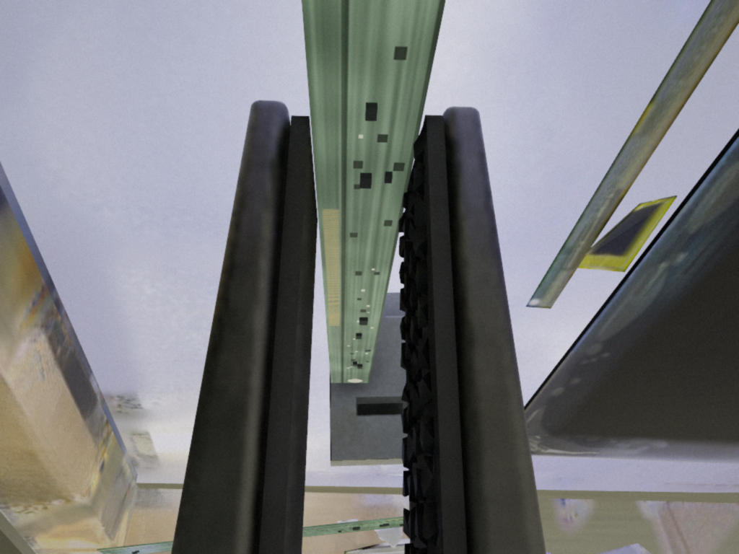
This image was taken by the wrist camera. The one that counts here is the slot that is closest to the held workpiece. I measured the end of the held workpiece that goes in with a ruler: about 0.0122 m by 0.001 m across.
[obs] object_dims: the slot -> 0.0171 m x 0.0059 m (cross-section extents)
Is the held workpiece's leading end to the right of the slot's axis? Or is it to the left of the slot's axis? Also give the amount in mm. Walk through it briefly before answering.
Leading end at (349, 381), slot at (382, 405)
Gap along the axis ≈ 7.3 mm
Pushed straight in, it lands at (349, 386)
Its miss has a component of 32.9 px left
Scale that way ≈ 3.02 px/mm
Offset = 32.9 / 3.02 = 10.9 mm
=> Left, 10.9 mm
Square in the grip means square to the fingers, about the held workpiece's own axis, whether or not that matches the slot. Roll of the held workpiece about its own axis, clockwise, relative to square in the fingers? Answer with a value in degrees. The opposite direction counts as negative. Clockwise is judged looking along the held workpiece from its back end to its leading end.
-1
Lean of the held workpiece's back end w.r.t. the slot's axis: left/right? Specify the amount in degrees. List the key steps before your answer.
Leading end at (349, 381)
50 mm back along its center line: (352, 334)
If it were straight, that would be at (356, 338)
The difference has a component of 3.4 px left
At about 4.17 px/mm, that's 3.4 / 4.17 = 0.8 mm
Its back end leans asin(0.8 / 50) = 1° that way, so its leading end points right
=> Left, 1°
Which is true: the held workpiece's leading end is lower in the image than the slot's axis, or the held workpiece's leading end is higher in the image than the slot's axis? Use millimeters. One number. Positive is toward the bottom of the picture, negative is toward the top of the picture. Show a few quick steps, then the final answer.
Leading end at (349, 381), slot at (382, 405)
Gap along the axis ≈ 7.3 mm
Pushed straight in, it lands at (349, 386)
Its miss has a component of 19.3 px toward the top of the picture
Scale that way ≈ 3.04 px/mm
Offset = 19.3 / 3.04 = 6.3 mm
=> -6.3
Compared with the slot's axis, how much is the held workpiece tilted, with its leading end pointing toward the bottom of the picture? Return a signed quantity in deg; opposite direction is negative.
1
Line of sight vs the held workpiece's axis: 13°
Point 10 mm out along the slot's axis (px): (384, 400)
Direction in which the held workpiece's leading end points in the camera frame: [-0.05, 0.39, 0.92]
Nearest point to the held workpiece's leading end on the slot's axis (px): (384, 401)
